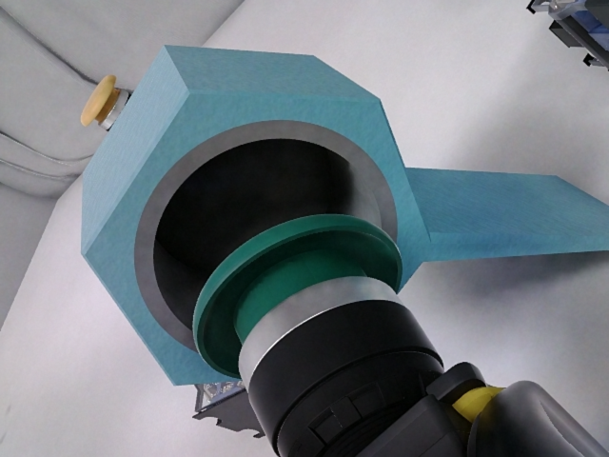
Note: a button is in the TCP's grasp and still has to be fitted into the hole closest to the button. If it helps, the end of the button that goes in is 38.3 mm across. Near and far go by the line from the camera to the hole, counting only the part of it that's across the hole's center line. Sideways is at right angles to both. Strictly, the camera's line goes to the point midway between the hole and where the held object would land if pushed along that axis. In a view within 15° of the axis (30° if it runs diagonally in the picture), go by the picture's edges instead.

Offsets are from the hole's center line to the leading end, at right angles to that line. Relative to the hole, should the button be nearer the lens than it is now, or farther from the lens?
Nearer
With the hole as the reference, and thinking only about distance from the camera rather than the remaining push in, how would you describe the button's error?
Further from the camera than the target
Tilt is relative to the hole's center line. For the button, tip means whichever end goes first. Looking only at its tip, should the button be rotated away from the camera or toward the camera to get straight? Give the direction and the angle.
Away from the camera, 20°
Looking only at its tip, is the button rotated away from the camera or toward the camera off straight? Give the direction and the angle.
Toward the camera, 20°
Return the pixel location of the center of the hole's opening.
(272, 251)
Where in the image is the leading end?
(290, 284)
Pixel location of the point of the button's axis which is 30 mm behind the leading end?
(366, 428)
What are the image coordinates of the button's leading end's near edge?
(259, 225)
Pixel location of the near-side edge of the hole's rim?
(220, 153)
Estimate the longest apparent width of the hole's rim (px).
234 px
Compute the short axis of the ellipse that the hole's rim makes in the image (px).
203 px
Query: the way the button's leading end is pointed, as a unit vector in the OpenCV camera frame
[-0.39, -0.65, 0.65]
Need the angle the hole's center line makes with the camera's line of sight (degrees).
30°
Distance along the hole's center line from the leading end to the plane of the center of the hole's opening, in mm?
9.1 mm
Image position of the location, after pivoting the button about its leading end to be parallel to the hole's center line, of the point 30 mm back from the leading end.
(346, 389)
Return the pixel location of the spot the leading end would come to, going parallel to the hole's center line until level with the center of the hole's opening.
(278, 261)
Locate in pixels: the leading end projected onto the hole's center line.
(284, 274)
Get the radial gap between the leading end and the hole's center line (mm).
2.5 mm
